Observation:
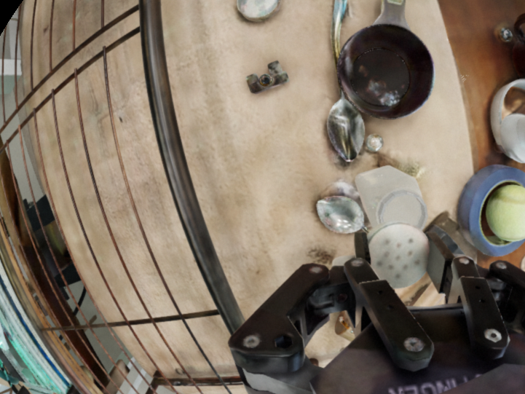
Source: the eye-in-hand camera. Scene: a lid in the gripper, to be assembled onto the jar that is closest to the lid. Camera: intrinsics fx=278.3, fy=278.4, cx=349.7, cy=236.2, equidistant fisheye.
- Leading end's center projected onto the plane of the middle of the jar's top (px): [385, 237]
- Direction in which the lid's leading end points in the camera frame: [-0.04, -0.16, 0.99]
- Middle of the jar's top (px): [404, 216]
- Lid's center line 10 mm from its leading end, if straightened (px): [397, 258]
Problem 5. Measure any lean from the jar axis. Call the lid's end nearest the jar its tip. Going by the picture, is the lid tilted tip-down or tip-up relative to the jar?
tip-down
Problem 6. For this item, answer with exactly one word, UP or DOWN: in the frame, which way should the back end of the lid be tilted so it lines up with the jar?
DOWN
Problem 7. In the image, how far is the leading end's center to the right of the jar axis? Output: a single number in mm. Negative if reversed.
-13
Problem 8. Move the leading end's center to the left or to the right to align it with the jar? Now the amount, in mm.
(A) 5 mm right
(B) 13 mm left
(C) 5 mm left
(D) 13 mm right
D
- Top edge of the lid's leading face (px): [393, 218]
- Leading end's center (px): [393, 251]
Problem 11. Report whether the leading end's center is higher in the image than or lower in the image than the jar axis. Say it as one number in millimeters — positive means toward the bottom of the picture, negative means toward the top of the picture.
15
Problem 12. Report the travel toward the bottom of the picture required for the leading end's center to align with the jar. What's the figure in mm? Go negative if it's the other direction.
-15
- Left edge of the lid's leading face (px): [361, 252]
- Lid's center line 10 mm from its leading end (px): [396, 254]
